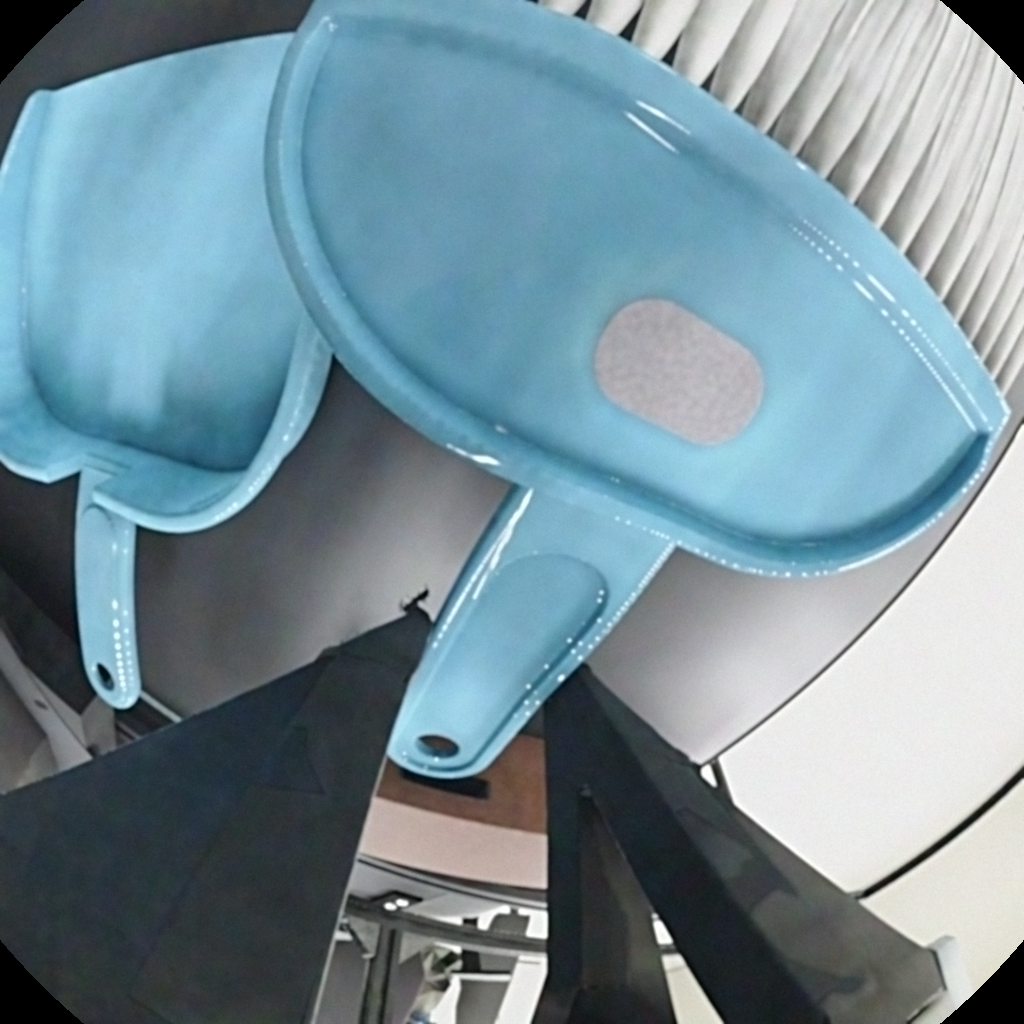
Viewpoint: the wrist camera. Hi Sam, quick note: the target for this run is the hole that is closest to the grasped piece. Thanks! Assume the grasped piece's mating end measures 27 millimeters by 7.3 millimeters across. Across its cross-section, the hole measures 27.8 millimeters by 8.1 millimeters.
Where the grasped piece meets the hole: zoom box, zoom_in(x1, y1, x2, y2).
zoom_in(220, 520, 720, 1020)
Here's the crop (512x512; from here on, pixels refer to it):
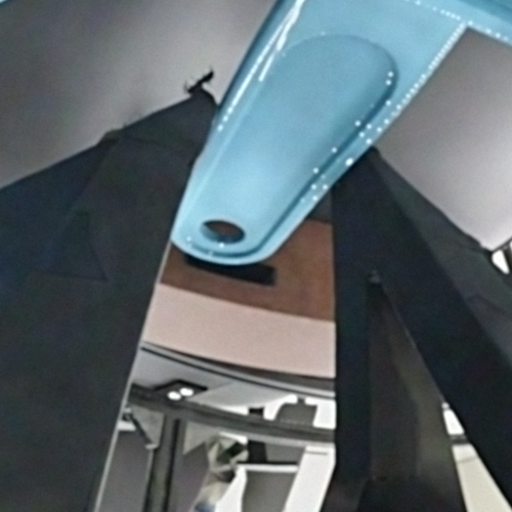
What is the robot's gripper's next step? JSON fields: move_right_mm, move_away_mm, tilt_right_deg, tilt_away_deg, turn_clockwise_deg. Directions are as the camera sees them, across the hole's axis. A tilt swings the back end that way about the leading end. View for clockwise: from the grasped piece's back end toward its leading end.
{"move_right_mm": 8.7, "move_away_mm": 14.8, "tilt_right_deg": -6, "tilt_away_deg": 4, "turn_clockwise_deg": 0}
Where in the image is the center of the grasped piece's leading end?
(205, 248)
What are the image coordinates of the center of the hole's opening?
(231, 266)
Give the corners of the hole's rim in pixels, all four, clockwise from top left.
(189, 244), (274, 266), (272, 287), (185, 265)
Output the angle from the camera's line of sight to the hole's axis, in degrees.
33
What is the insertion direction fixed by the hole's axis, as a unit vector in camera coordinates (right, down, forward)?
[-0.37, 0.84, 0.39]
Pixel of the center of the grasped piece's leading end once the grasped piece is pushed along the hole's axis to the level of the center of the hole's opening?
(185, 287)
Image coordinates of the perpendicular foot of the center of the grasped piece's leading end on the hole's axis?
(255, 226)
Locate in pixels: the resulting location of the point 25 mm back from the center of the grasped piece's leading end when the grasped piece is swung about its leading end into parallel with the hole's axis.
(233, 193)
